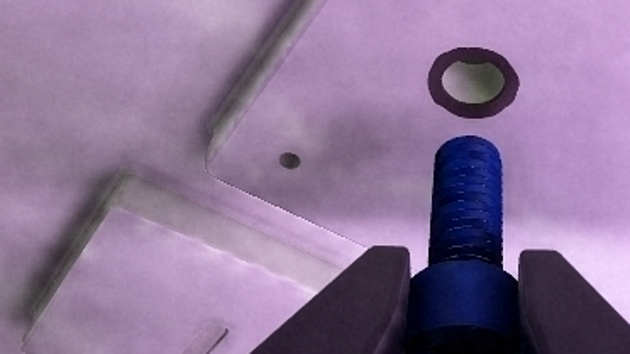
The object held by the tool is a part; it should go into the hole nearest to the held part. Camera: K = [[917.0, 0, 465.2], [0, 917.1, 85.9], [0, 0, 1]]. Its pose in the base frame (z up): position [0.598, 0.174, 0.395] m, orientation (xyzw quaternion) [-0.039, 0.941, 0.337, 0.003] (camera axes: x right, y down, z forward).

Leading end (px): [468, 159]
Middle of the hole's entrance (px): [473, 83]
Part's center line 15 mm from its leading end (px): [465, 257]
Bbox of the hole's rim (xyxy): [441, 58, 504, 107]
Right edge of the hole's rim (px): [504, 85]
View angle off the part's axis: 46°
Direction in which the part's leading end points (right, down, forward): [0.02, -0.66, 0.75]
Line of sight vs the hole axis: 39°
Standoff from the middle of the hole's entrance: 0.018 m
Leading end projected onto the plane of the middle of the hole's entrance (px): [472, 69]
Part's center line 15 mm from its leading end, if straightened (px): [464, 254]
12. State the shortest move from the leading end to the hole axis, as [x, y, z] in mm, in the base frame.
[-0.3, 2.6, 0.0]
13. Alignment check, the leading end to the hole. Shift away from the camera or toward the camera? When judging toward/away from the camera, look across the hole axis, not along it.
Away
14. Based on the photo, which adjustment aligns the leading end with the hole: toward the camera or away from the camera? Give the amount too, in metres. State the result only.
0.003 m away
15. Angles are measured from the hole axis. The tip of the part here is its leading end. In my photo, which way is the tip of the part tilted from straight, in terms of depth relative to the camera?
Toward the camera
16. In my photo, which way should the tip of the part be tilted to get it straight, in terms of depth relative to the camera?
Away from the camera
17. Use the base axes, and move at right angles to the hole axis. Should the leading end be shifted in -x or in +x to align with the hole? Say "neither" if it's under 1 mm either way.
neither
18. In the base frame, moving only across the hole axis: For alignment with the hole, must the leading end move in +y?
Yes
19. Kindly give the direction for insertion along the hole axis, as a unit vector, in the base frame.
[0.00, 0.00, -1.00]
